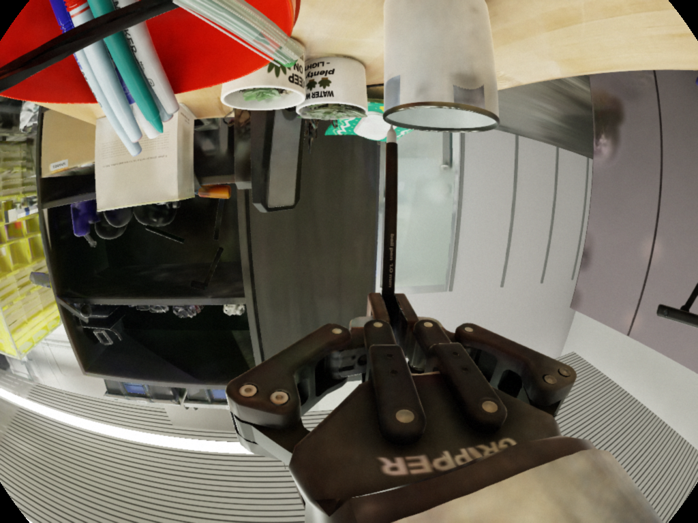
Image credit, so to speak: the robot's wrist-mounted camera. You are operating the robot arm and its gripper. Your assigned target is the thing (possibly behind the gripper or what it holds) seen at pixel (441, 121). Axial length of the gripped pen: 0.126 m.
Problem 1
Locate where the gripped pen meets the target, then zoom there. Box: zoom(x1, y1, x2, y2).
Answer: zoom(180, 0, 530, 350)
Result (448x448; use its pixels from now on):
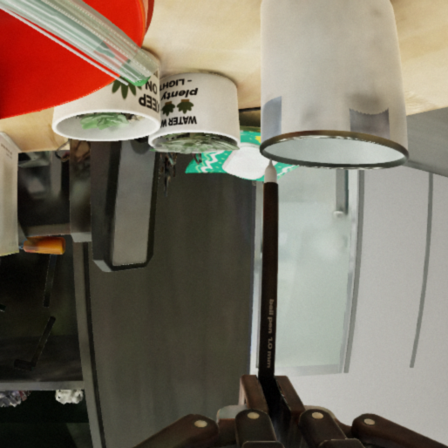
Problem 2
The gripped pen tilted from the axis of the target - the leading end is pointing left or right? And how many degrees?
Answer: left, 2°
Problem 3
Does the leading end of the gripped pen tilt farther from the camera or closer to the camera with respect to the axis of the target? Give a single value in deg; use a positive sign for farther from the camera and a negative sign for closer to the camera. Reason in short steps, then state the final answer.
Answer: If it were straight, the gripped pen would be seen about 78° from end-on
It's seen about 61° from end-on
Its back end leans 78 - 61 = 17° closer to the camera, so its leading end points farther from the camera
Final answer: 17
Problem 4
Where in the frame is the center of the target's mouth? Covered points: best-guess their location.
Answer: (334, 156)
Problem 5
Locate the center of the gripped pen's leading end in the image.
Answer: (270, 158)
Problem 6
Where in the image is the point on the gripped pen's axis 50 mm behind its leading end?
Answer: (270, 254)
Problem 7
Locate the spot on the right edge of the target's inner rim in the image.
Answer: (403, 162)
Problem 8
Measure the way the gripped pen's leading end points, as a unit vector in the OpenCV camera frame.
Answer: [0.04, -1.00, 0.01]
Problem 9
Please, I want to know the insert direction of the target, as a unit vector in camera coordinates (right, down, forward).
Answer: [0.01, -0.96, -0.27]
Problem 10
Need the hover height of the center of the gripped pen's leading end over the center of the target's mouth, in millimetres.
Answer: 2.7 mm
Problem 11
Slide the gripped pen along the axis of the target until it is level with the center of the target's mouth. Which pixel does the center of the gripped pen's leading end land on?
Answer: (270, 153)
